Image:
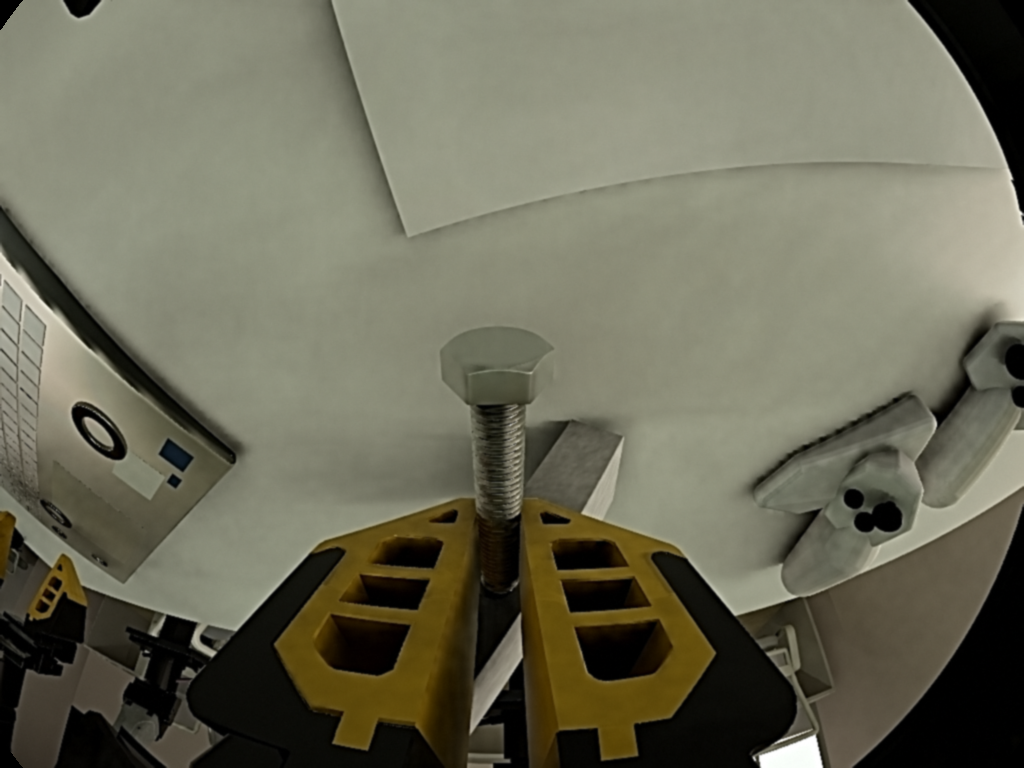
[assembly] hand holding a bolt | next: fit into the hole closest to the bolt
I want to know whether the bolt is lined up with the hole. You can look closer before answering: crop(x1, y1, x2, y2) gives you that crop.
crop(410, 480, 570, 640)
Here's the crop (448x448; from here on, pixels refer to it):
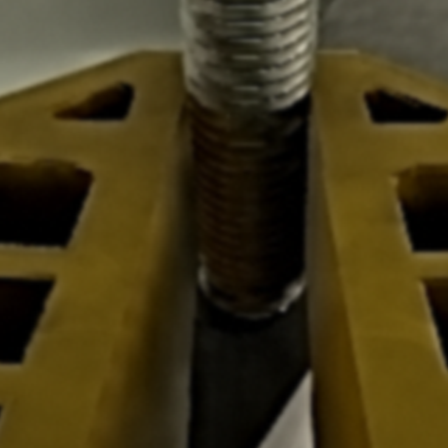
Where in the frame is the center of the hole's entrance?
(240, 283)
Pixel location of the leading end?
(253, 279)
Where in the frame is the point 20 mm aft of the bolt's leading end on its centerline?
(250, 131)
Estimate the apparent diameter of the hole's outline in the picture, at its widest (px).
115
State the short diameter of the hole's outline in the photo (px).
99
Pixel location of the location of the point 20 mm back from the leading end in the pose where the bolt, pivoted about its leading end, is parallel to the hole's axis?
(232, 161)
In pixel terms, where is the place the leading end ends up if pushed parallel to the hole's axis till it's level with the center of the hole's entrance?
(257, 301)
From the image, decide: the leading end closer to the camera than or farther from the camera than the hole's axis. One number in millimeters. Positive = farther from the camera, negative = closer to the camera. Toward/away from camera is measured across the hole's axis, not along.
-2.2
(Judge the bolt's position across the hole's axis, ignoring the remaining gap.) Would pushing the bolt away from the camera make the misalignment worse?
No
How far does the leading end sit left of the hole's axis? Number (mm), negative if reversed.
-1.2
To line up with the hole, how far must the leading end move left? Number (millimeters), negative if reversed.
1.2
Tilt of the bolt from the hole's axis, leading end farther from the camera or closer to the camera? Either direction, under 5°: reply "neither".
closer
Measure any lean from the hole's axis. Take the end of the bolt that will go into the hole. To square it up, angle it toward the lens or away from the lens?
Away from the lens
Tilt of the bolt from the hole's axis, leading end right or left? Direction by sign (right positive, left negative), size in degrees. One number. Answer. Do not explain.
-5
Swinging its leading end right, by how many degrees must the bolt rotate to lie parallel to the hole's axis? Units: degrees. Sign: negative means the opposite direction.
5
